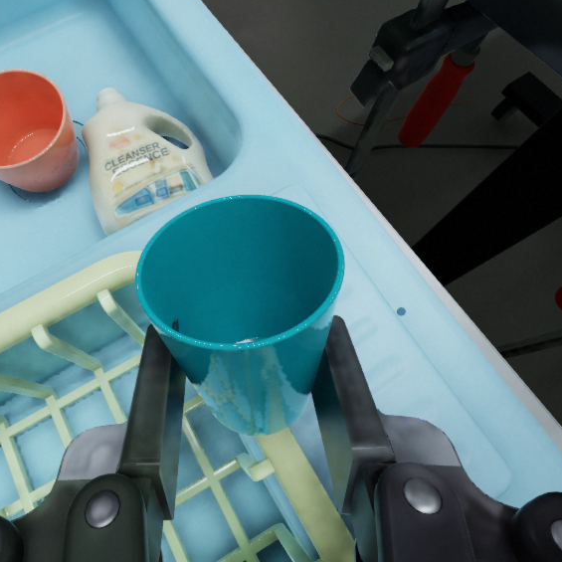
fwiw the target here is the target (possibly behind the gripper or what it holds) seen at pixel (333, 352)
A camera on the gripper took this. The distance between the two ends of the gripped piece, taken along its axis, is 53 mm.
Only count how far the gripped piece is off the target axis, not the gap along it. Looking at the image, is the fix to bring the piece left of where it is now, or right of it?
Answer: The fix is to bring it right.

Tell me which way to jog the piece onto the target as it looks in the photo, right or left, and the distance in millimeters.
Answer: Right, 26.2 millimeters

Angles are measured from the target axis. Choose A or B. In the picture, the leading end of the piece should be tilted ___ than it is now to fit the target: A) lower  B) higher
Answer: B

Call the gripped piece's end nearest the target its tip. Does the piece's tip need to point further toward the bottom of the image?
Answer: No

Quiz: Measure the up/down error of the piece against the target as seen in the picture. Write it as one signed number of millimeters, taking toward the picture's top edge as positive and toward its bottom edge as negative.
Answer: -11.0 mm

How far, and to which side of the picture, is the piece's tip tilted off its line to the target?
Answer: 6° to the right
